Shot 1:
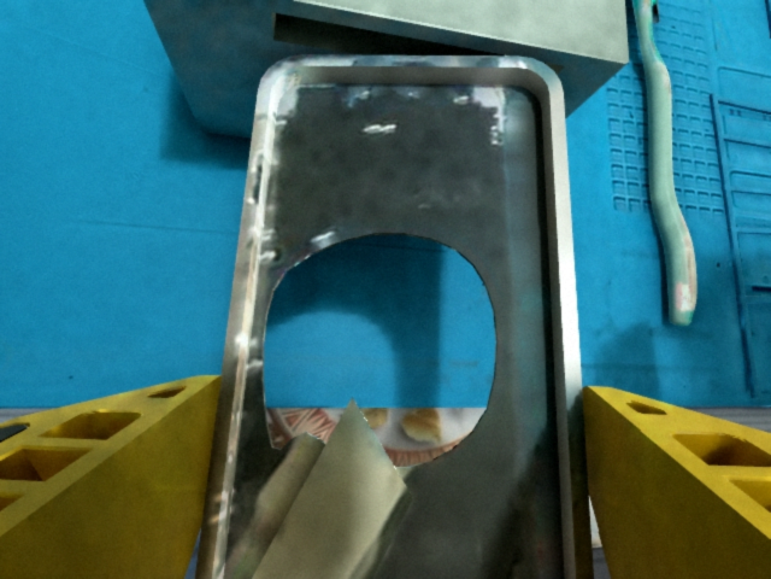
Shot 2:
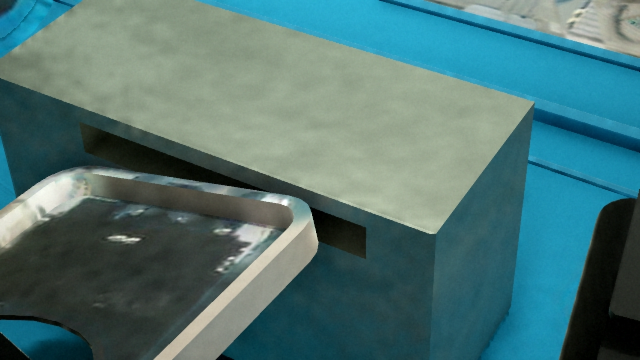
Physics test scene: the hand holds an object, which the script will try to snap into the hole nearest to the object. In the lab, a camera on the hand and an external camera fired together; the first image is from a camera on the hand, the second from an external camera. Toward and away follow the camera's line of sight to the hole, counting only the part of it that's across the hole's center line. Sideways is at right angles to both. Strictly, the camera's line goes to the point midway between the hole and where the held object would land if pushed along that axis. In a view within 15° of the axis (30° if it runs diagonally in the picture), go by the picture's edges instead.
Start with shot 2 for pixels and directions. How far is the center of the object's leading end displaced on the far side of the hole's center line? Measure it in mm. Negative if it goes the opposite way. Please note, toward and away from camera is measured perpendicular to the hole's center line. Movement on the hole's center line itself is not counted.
2.8

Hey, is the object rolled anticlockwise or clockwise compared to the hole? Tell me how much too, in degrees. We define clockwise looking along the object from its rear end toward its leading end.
14 deg anticlockwise

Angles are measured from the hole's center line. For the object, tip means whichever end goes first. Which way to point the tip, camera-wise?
Toward the camera.

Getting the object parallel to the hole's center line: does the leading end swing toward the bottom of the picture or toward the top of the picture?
Up

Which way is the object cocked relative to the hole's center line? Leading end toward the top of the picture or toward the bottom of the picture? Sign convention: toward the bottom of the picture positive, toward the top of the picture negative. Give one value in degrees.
3

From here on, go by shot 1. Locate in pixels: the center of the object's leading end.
[409, 66]

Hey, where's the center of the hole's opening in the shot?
[423, 53]

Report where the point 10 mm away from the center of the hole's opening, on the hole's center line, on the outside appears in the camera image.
[422, 86]

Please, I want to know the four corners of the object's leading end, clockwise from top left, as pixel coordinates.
[283, 54], [539, 56], [530, 78], [290, 75]

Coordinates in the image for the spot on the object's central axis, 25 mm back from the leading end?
[406, 147]

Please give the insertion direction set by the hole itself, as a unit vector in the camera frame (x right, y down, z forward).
[0.04, -0.99, 0.17]

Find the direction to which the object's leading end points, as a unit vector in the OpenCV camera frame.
[0.04, -0.97, 0.23]

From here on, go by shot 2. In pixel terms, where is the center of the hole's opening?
[215, 186]

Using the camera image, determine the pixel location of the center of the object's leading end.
[192, 194]

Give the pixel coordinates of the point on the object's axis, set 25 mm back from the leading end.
[124, 252]

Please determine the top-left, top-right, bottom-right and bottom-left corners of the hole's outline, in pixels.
[78, 121], [366, 227], [366, 259], [84, 151]

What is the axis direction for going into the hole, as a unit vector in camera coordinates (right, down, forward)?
[0.51, -0.56, 0.66]

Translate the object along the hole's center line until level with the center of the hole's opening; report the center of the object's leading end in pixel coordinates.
[202, 184]

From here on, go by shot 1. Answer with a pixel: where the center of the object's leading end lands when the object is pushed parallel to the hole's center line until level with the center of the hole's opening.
[409, 53]

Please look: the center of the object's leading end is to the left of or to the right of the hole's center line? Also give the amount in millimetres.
3.7 mm left
